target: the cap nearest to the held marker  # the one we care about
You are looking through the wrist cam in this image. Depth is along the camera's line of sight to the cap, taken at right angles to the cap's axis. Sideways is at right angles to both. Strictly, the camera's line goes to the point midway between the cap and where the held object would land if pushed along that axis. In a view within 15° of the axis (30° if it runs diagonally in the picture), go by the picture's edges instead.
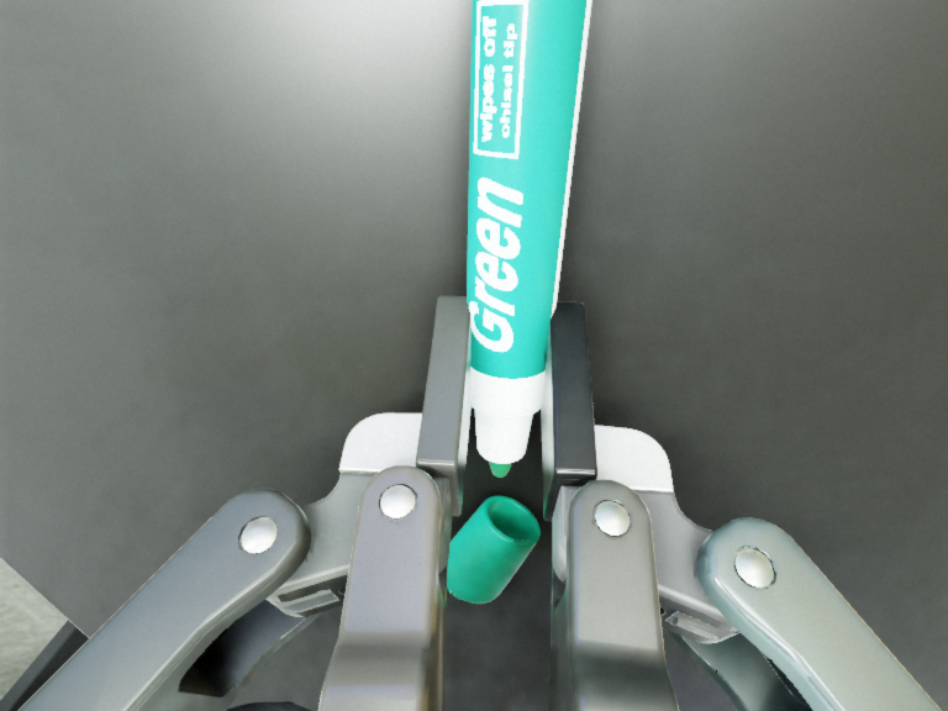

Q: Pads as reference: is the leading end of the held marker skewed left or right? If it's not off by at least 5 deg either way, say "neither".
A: neither
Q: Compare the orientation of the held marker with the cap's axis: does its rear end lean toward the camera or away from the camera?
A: toward
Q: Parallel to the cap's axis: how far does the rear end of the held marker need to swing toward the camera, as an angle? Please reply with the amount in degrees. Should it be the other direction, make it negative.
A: -11
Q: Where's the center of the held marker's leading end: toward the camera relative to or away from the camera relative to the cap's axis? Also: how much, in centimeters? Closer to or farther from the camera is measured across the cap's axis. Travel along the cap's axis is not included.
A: toward, 0.56 cm
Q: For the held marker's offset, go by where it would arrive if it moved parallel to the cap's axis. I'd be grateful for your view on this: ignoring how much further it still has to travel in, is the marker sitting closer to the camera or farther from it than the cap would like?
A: closer
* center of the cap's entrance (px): (511, 519)
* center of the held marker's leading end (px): (499, 473)
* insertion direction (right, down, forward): [-0.43, 0.81, 0.41]
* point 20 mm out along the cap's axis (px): (550, 461)
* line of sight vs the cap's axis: 53 deg
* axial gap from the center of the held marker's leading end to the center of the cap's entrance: 1.29 cm
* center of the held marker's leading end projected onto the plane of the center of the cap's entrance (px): (476, 511)
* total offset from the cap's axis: 1.00 cm
